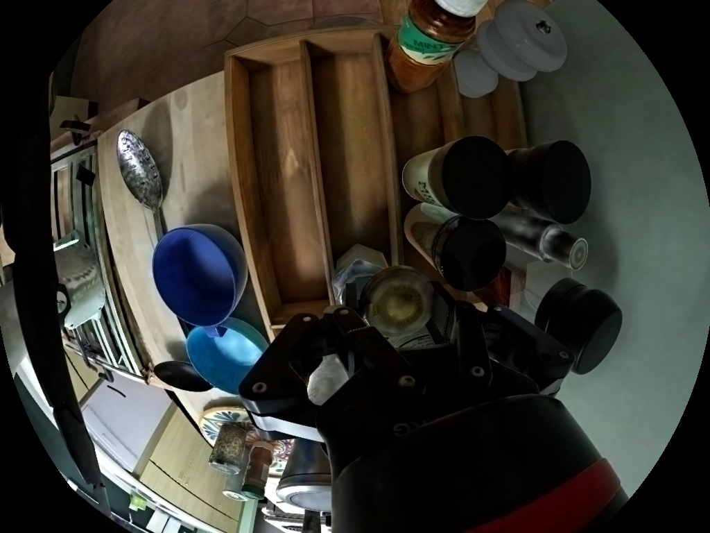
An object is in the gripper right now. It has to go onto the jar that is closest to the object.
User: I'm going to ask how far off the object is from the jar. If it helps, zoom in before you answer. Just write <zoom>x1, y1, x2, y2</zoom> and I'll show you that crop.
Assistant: <zoom>270, 190, 470, 390</zoom>
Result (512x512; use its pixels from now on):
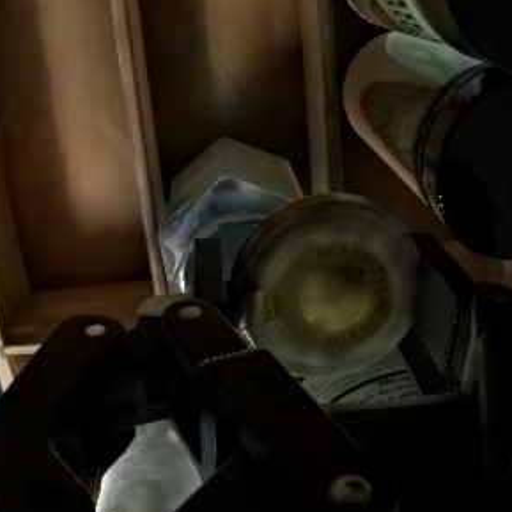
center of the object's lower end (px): (326, 286)
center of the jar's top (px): (247, 289)
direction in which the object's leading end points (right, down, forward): [-0.04, -0.27, 0.96]
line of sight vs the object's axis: 27°
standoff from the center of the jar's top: 20 mm
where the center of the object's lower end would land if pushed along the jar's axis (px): (313, 253)
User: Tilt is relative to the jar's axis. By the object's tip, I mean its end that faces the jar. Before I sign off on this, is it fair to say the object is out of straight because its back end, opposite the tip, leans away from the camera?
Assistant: No
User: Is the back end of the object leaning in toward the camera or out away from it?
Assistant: toward
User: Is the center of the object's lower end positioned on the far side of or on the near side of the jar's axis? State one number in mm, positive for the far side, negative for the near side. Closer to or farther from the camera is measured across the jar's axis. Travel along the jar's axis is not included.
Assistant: -5
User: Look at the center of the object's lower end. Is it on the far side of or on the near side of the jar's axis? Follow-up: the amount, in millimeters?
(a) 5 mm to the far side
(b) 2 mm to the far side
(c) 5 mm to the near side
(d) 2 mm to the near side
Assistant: c
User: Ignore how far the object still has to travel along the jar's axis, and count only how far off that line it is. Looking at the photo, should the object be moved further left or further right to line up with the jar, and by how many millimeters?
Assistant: Further left, 21 mm
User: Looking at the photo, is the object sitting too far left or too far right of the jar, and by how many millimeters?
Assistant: Too far right, 21 mm
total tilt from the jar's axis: 4°
